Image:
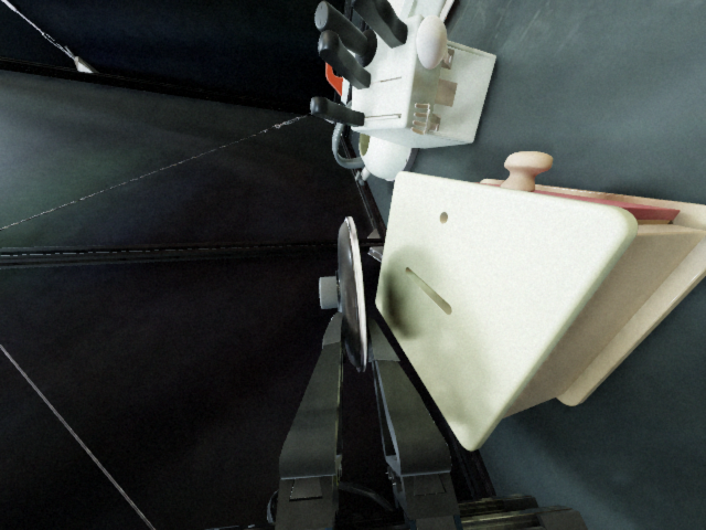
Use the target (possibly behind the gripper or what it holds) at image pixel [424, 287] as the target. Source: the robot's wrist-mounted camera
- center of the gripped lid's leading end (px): [357, 290]
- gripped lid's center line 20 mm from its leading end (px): [333, 292]
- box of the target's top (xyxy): [374, 170, 640, 456]
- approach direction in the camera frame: [0.95, -0.07, 0.30]
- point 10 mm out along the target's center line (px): [413, 288]
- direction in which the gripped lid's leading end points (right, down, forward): [0.99, -0.07, 0.08]
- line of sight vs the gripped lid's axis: 85°
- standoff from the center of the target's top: 43.3 mm
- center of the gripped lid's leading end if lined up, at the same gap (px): [371, 293]
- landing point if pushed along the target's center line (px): [402, 285]

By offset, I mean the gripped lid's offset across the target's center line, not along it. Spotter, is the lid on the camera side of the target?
No

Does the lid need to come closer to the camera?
Yes.

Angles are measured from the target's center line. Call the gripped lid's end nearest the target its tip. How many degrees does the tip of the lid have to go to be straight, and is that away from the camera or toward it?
12°, away from the camera

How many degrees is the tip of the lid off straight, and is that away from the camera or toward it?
12°, toward the camera

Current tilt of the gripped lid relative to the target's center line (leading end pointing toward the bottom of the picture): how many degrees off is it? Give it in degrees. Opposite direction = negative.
2
